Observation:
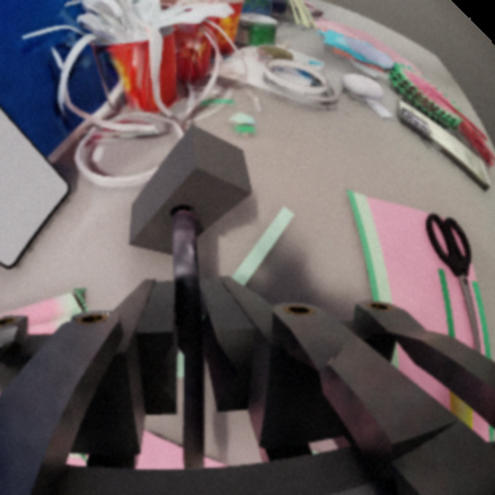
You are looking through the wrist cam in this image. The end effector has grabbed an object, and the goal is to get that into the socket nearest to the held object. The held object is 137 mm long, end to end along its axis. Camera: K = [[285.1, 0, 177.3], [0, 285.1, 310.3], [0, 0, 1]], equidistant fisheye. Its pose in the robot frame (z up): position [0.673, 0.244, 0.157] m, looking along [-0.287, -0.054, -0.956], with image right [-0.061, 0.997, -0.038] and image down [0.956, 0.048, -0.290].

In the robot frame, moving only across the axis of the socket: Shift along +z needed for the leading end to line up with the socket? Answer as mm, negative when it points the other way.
0.2

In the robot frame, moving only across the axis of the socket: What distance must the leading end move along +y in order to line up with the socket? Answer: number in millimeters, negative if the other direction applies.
0.0

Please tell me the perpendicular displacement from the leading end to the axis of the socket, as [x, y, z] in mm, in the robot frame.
[0.0, 0.0, 0.2]

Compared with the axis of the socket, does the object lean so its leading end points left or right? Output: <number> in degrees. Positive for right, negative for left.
-0.6

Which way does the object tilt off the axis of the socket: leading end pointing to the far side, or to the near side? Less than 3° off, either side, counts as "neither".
neither
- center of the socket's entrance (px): (183, 213)
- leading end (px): (183, 215)
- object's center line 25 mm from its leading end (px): (185, 260)
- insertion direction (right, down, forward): [-0.02, -0.96, 0.29]
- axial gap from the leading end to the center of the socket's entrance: 1.2 mm
